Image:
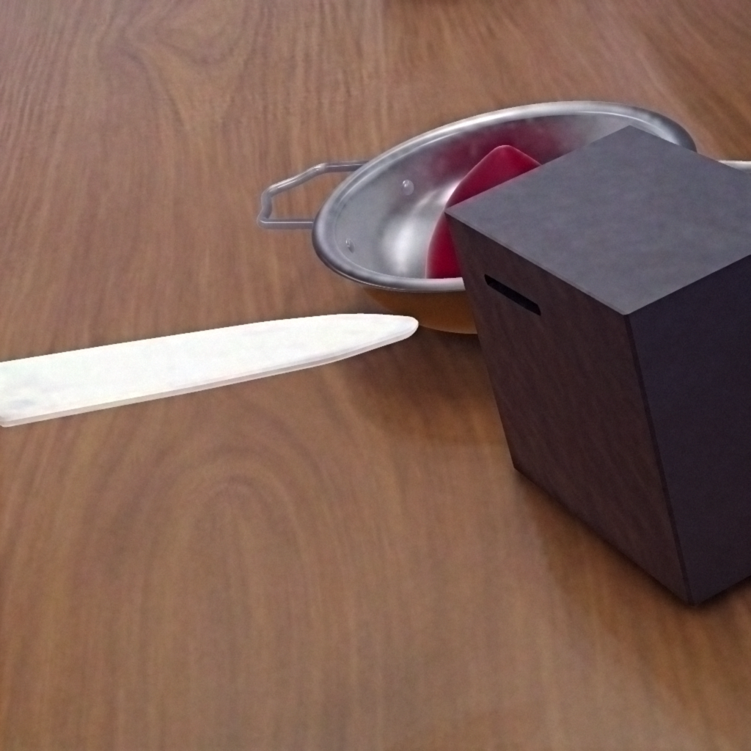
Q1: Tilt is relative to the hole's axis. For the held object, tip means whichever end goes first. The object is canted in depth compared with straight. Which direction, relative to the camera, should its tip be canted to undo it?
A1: Toward the camera

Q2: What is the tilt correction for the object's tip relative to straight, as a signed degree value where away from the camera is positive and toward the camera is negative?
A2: -8°

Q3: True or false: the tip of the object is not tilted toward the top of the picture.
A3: True

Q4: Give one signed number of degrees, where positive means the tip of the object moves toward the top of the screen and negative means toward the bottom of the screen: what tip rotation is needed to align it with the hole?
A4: 14

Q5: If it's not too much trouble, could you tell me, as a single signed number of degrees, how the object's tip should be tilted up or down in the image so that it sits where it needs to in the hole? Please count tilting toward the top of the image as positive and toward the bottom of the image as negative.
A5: +14°

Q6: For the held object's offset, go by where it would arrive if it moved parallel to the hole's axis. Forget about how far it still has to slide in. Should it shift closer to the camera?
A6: No

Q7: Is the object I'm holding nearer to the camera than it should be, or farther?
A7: It's nearer than it should be.

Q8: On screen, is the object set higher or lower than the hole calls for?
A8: higher

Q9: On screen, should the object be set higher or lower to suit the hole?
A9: lower

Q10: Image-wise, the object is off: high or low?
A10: High
